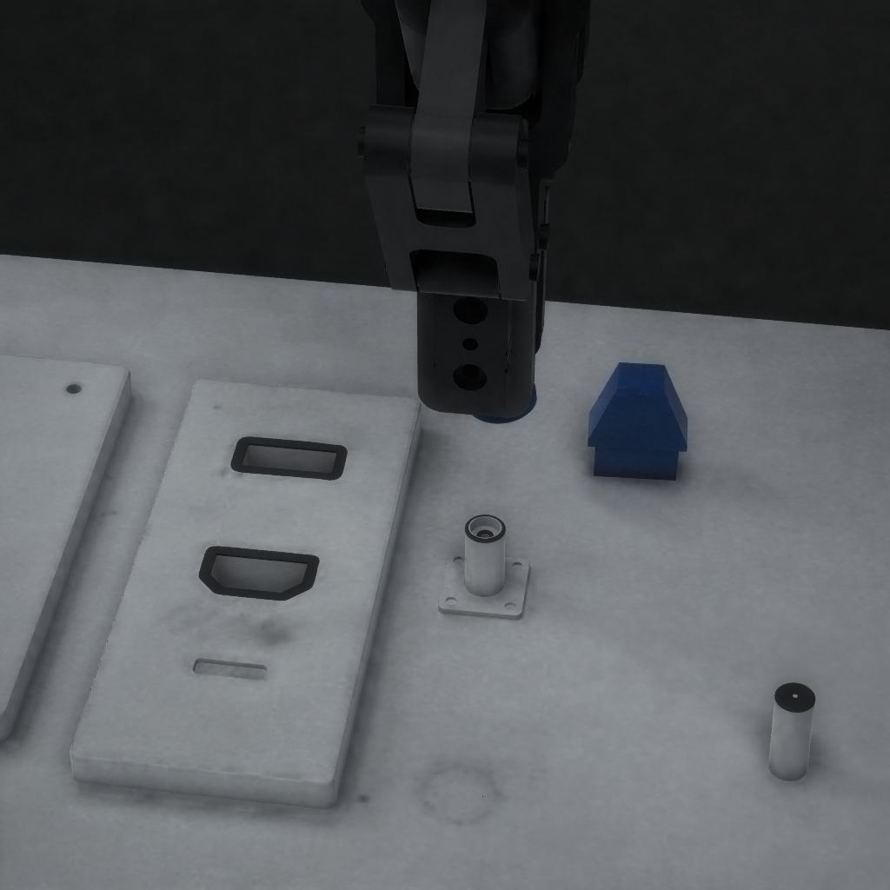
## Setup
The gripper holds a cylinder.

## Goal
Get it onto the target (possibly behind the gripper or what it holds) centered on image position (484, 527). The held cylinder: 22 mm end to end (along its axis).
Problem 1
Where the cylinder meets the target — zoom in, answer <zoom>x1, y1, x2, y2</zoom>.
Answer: <zoom>380, 330, 620, 570</zoom>
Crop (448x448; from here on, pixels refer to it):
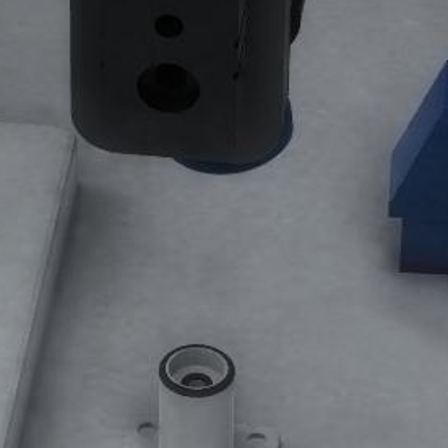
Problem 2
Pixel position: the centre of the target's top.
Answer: (196, 367)
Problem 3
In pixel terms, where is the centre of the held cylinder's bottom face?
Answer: (227, 135)
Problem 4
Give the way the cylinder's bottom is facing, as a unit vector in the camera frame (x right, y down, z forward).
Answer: [0.12, 0.77, 0.62]
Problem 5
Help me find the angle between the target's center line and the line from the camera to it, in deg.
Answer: 49
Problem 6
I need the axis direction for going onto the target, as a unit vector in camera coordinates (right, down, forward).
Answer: [-0.01, 0.77, 0.64]
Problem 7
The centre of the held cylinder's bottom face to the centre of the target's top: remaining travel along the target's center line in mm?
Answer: 25.9 mm
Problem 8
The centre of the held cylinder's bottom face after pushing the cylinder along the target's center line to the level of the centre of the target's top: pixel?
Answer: (221, 319)
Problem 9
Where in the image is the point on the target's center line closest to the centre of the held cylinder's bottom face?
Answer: (201, 183)
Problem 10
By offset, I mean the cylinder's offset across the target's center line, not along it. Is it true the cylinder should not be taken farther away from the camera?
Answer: Yes
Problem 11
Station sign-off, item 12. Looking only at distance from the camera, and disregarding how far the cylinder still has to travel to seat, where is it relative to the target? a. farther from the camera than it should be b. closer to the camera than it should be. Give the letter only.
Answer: a
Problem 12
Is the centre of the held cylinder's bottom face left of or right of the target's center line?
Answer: Right
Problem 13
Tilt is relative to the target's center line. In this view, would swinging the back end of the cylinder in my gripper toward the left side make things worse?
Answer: Yes
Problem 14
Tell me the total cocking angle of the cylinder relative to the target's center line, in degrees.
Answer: 8
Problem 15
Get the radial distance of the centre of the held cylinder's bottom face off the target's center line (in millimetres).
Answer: 8.5
